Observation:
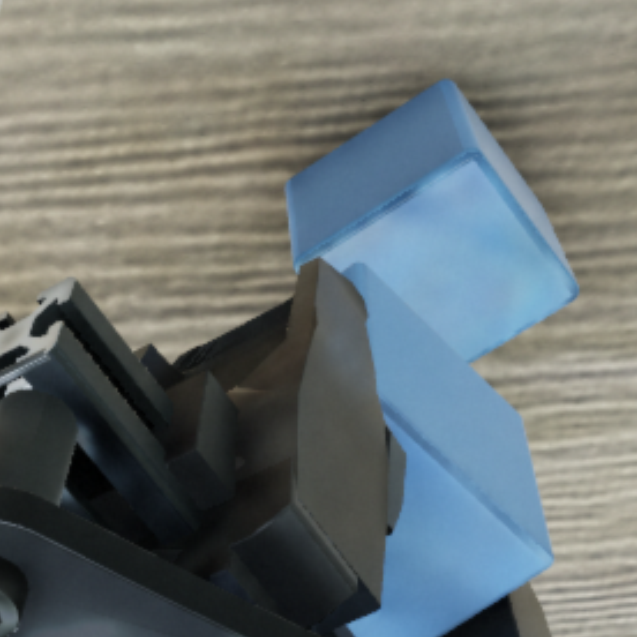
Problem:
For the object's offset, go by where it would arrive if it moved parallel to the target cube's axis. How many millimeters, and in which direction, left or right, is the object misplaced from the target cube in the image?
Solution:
14.9 mm, left
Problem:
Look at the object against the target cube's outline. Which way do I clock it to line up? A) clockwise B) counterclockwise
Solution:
A
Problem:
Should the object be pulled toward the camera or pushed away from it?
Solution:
pushed
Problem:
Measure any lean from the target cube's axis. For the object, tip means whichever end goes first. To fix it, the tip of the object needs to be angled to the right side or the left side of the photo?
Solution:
It needs to be angled to the left side.
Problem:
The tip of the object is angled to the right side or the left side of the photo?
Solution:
It is angled to the right side.
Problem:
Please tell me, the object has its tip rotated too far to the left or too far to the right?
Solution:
Too far to the right.
